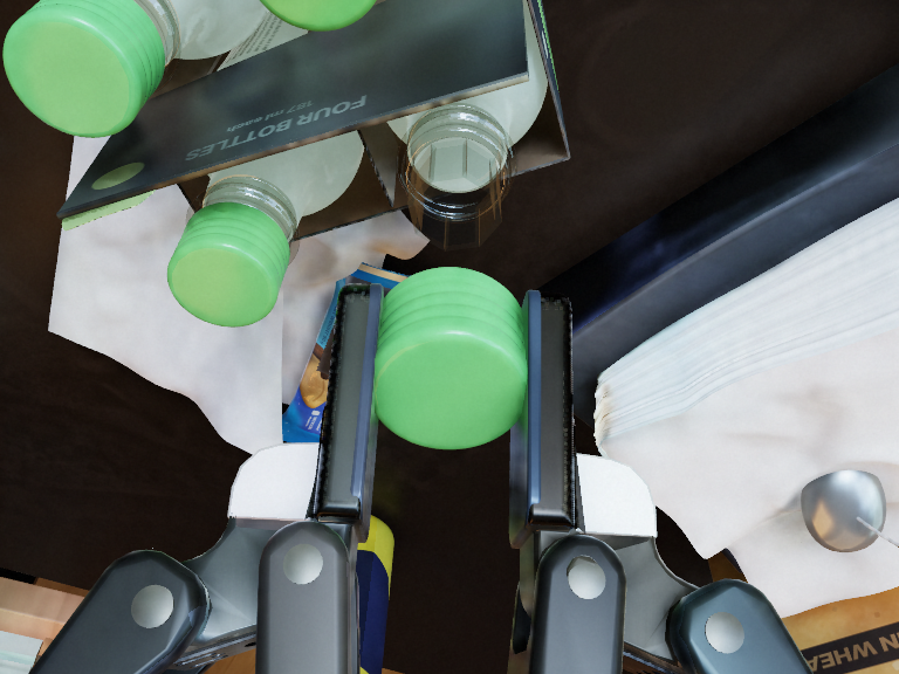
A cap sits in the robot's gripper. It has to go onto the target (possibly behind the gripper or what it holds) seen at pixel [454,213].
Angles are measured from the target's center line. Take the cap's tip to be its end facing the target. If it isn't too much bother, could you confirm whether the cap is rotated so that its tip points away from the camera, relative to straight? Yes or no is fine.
Yes

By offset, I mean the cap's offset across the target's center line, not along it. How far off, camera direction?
4.5 mm too close to the camera.
